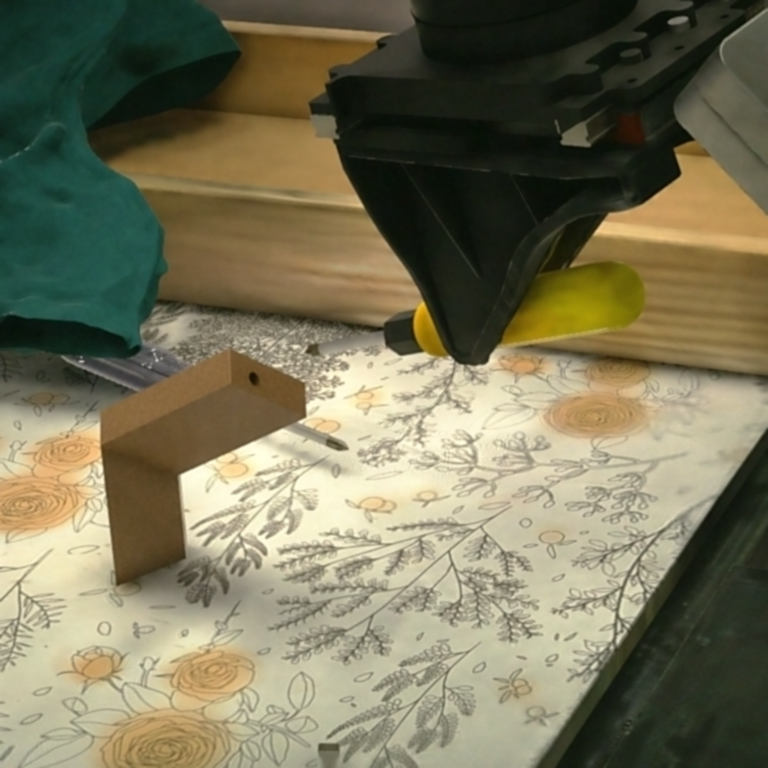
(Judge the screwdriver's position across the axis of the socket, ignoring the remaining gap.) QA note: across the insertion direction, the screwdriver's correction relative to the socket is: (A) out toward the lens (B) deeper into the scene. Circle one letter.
A

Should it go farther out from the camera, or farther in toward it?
Farther in toward the camera, 3 mm.

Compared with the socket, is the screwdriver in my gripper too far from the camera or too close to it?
It's too far from the camera.

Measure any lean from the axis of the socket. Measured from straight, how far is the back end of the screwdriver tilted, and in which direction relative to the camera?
17°, toward the camera

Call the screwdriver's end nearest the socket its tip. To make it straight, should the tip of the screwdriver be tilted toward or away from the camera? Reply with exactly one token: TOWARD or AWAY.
TOWARD

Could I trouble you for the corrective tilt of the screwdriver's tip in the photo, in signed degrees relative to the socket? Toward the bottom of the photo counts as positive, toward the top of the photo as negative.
+9°

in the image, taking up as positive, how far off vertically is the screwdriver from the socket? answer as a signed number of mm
+1 mm
